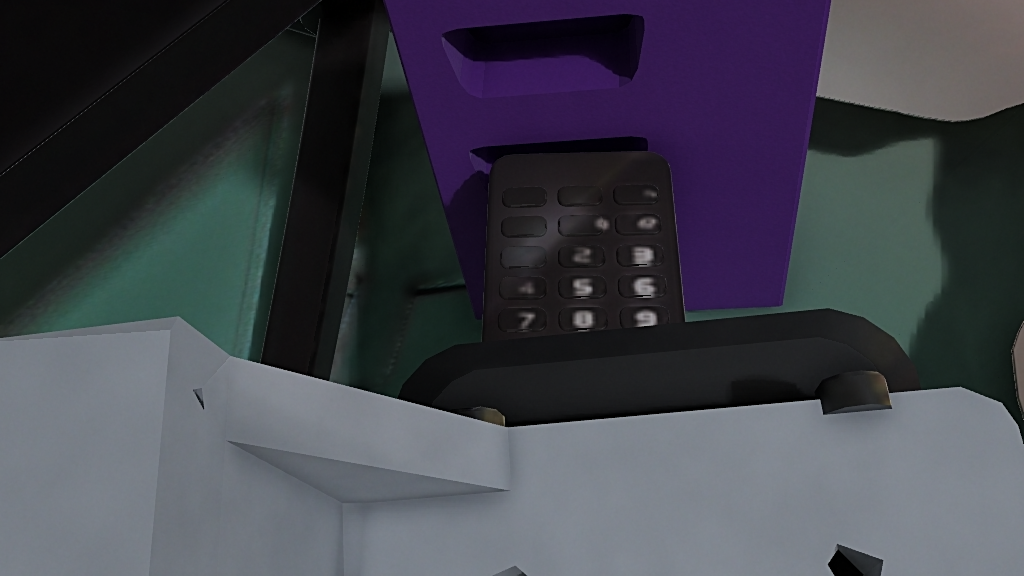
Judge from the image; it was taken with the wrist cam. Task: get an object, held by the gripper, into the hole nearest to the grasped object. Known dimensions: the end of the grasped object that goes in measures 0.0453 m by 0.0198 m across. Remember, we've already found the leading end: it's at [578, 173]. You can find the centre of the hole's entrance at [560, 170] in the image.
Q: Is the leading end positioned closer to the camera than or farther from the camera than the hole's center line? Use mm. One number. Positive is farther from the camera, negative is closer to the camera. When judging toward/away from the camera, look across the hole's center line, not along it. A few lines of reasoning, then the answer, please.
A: Leading end at [578, 173], hole at [560, 170]
Gap along the axis ≈ 3.4 mm
Pushed straight in, it lands at [578, 164]
Its miss has a component of 6.0 px closer to the camera
Scale that way ≈ 2.71 px/mm
Offset = 6.0 / 2.71 = 2.2 mm
Final answer: -2.2

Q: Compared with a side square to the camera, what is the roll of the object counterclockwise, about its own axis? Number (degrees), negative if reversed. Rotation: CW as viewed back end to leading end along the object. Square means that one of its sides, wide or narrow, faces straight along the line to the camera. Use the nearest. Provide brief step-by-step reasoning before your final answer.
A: Across its leading end, its midline runs from [500, 175] to [658, 171]
Square to the camera, that would run from [500, 176] to [658, 170]
So it's rolled about 1° clockwise
Final answer: -1

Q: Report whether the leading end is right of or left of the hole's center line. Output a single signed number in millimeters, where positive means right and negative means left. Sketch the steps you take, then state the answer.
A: Leading end at [578, 173], hole at [560, 170]
Gap along the axis ≈ 3.4 mm
Pushed straight in, it lands at [578, 164]
Its miss has a component of 18.6 px right
Scale that way ≈ 3.81 px/mm
Offset = 18.6 / 3.81 = 4.9 mm
Final answer: 4.9

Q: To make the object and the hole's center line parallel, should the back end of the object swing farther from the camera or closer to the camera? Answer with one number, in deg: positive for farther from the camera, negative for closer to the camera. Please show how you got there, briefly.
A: Leading end at [578, 173]
30 mm back along its center line: [581, 268]
If it were straight, that would be at [578, 263]
The difference has a component of 5.8 px farther from the camera
At about 2.61 px/mm, that's 5.8 / 2.61 = 2.2 mm
Its back end leans asin(2.2 / 30) = 4° that way, so its leading end points closer to the camera
Final answer: -4

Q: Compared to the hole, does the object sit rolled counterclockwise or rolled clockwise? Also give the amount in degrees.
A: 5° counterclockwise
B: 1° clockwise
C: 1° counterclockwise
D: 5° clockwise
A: D
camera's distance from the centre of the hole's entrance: 24.3 cm
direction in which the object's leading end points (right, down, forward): [0.02, -0.84, 0.55]
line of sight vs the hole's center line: 45°
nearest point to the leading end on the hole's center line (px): [560, 179]
